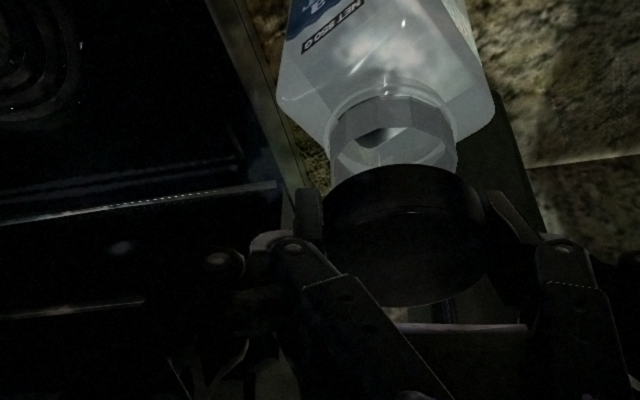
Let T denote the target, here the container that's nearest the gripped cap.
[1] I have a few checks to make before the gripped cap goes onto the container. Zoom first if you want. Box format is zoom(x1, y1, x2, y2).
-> zoom(250, 40, 510, 300)
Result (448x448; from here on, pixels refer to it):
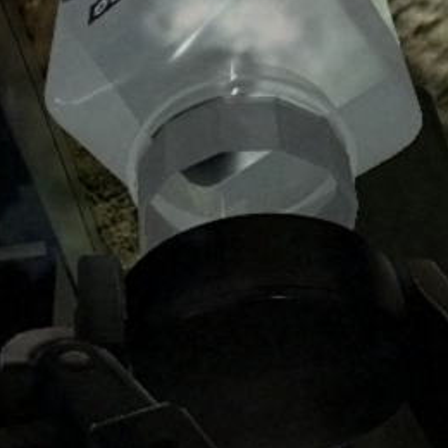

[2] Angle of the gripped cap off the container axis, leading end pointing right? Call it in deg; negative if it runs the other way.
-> -1

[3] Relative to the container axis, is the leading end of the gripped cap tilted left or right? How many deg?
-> 1 degree left

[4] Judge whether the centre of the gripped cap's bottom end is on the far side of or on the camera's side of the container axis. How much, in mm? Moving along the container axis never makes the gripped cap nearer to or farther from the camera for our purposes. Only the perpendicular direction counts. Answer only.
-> 7.9 mm to the camera's side

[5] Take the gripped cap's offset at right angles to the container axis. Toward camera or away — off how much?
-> 7.9 mm toward the camera.

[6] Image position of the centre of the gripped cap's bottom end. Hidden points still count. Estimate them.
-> (254, 309)

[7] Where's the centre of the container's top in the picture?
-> (245, 227)

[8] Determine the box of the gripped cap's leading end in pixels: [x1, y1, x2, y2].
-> [114, 211, 397, 385]

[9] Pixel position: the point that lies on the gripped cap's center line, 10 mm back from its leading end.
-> (260, 352)

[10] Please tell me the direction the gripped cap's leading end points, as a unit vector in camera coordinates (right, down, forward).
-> [0.00, -0.77, 0.64]

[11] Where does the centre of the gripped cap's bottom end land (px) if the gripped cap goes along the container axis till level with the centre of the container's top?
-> (244, 203)

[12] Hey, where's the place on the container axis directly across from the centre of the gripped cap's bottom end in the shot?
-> (255, 333)
